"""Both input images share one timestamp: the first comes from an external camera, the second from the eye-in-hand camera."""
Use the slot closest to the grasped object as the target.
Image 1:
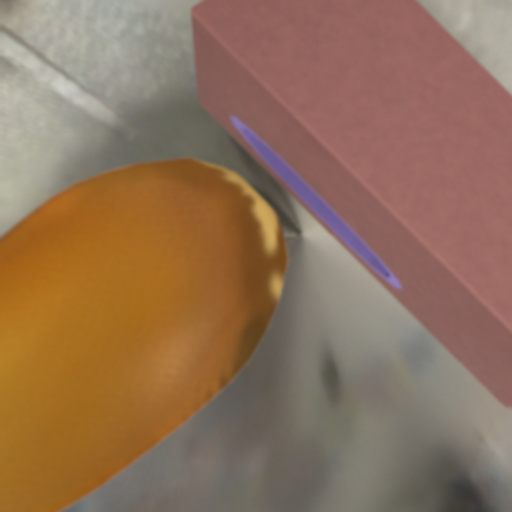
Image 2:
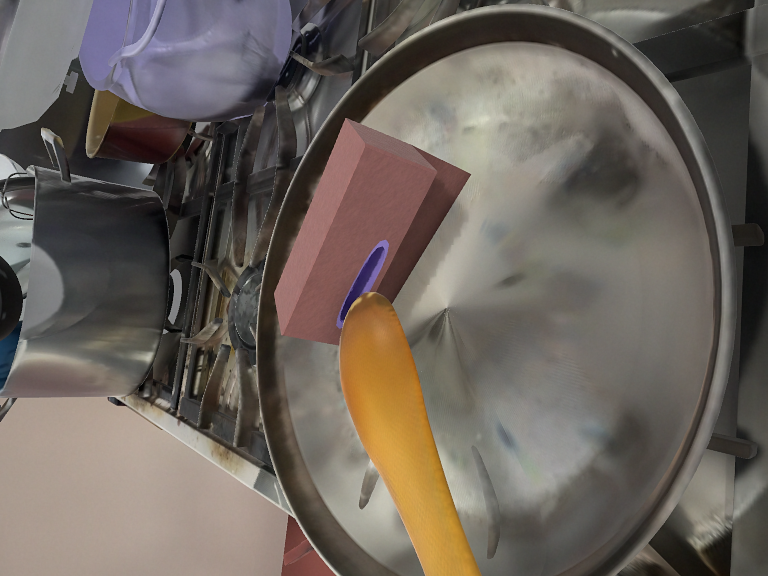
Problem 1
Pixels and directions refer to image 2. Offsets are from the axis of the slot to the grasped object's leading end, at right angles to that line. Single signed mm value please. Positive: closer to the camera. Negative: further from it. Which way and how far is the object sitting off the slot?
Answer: -3.8
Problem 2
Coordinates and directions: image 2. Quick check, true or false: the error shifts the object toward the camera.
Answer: False
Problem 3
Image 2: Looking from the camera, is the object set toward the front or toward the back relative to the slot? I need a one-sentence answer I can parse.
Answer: It is set toward the back.
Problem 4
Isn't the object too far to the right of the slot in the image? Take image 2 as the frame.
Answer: No
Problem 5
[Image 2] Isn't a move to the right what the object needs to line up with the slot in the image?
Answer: Yes
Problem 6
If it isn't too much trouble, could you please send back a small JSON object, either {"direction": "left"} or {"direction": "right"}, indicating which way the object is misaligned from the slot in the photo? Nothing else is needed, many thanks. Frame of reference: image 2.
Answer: {"direction": "left"}
